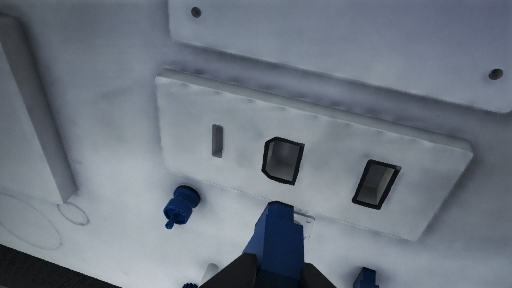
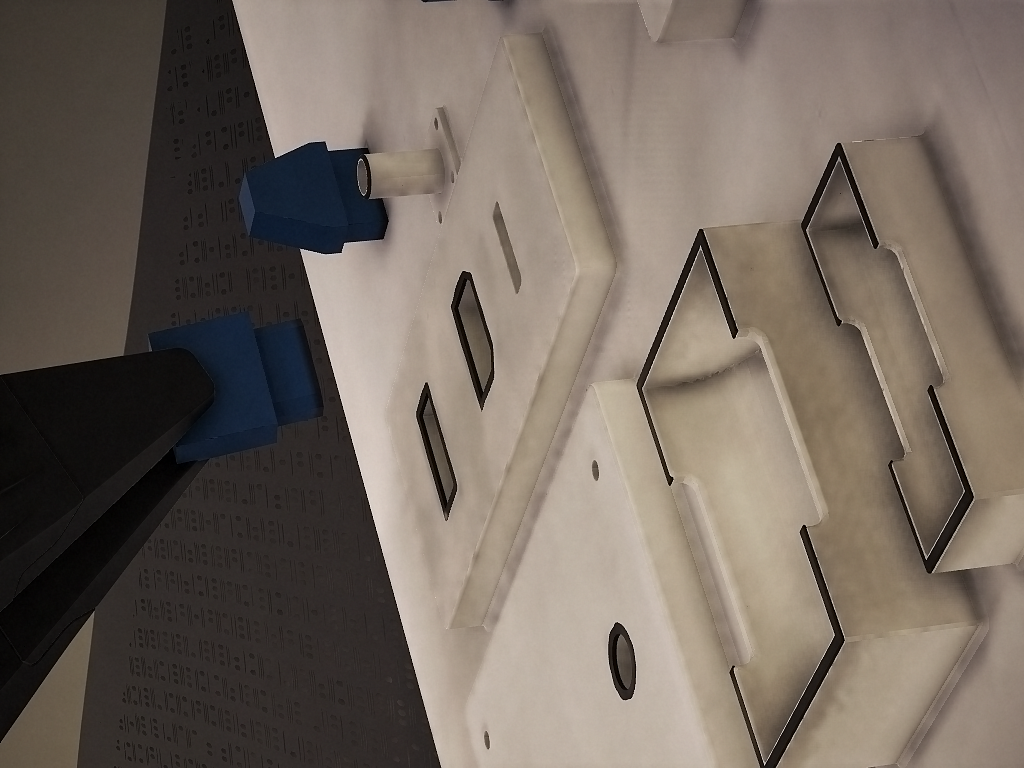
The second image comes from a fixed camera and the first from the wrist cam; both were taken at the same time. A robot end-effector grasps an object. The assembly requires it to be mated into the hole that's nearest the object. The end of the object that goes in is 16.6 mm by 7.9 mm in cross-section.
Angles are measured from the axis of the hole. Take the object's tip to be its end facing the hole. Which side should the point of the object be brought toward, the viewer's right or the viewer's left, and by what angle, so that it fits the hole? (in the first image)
The viewer's right, 11°

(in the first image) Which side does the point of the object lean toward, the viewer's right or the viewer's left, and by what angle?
The viewer's left, 11°

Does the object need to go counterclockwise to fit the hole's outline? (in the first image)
Yes

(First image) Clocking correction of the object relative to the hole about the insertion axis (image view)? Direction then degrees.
CCW 15 deg

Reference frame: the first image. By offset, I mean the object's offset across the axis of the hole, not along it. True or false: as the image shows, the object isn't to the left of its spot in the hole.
True

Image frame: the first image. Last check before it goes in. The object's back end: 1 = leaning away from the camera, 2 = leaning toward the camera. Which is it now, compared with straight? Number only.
2

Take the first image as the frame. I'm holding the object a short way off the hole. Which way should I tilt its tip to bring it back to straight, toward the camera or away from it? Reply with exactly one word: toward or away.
toward

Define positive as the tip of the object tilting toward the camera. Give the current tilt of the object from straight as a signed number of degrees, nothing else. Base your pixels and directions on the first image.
-2

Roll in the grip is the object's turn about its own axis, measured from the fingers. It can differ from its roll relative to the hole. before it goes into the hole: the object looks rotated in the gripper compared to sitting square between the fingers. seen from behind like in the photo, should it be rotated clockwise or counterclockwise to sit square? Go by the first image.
counterclockwise

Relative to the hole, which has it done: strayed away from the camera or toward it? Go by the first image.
toward

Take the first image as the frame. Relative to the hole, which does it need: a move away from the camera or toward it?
away

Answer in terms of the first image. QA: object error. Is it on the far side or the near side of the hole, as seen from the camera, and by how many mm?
Near side, 0.9 mm
